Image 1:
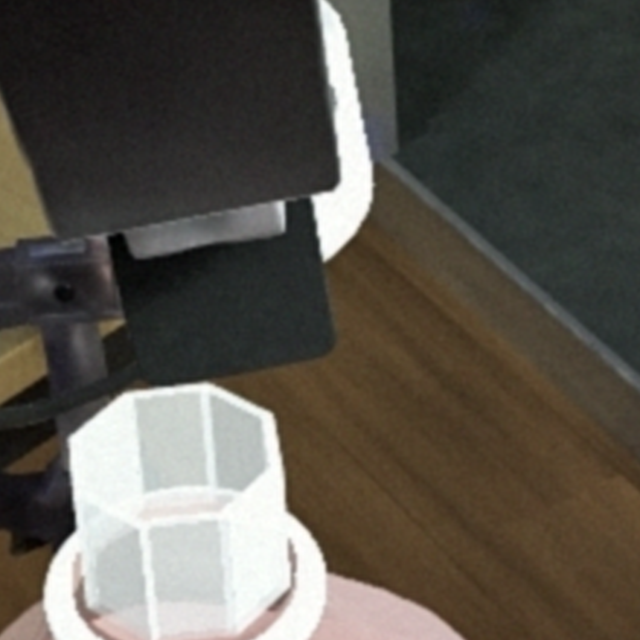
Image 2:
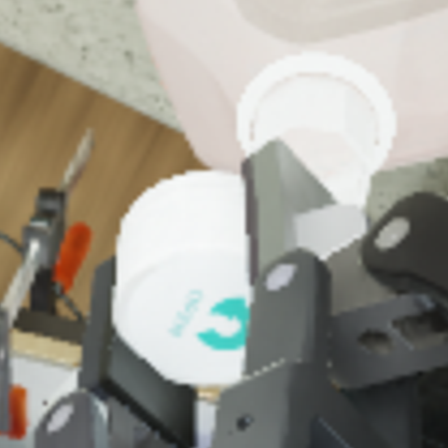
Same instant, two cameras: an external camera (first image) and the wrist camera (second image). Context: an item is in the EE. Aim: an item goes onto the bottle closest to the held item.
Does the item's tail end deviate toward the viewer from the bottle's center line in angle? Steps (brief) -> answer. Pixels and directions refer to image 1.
If it were straight, the item would be seen about 55° from end-on
It's seen about 48° from end-on
Its tail end leans 55 - 48 = 7° toward the viewer, so its leading end points away from the viewer
Answer: Yes

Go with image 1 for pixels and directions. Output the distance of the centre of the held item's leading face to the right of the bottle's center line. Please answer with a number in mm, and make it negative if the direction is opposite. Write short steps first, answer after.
Leading end at [236, 197], bottle at [175, 452]
Gap along the axis ≈ 25.0 mm
Pushed straight on, it lands at [250, 371]
Its miss has a component of 81.9 px to the right
Scale that way ≈ 8.72 px/mm
Offset = 81.9 / 8.72 = 9.4 mm
Answer: 9.4

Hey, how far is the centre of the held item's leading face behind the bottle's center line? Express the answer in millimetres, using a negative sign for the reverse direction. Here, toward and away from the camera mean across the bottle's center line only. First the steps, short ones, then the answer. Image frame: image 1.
Image 1: leading end at [236, 197], bottle at [175, 452]
Image 2: leading end at [208, 244], bottle at [308, 175]
Let g be the gap along the axis, d the offset away from image 1's camera, and s the offset to the right in image 1
s ≈ 9.4 mm
In image 1 it looks 27.5 mm out along the axis: 0.76 g + 0.65 d - 0.01 s = 27.5
In image 2 it looks -16.1 mm across the axis (right is positive): -0.75 d - 0.66 s = -16.1
Solving: g = 25.0 mm, d = 13.2 mm
Answer: 13.2

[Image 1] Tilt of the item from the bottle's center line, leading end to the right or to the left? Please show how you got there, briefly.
Leading end at [236, 197]
10 mm back along its center line: [224, 130]
If it were straight, that would be at [230, 123]
The difference has a component of 6.1 px to the left
At about 9.09 px/mm, that's 6.1 / 9.09 = 0.7 mm
Its tail end leans asin(0.7 / 10) = 4° that way, so its leading end points to the right
Answer: Right

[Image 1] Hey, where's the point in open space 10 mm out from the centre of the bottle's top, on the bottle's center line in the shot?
[168, 383]

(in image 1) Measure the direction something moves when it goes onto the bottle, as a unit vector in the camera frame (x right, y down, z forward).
[0.05, 0.85, 0.53]

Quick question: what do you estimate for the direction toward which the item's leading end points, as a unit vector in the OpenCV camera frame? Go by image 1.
[0.11, 0.77, 0.63]

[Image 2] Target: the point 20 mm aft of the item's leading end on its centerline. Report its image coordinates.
[208, 312]

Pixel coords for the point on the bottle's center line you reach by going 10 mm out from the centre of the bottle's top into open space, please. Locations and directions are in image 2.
[305, 202]

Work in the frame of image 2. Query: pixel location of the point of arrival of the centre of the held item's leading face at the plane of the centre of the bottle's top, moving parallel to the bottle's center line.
[225, 171]

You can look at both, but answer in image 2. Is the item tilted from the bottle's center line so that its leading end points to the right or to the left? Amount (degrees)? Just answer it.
Left, 8°

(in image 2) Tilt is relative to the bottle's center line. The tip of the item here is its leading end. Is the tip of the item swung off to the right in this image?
No.

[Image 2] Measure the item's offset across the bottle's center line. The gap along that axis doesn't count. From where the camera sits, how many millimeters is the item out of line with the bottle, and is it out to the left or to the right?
16.0 mm, to the left

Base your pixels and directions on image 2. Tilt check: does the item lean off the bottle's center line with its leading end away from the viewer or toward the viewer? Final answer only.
Away
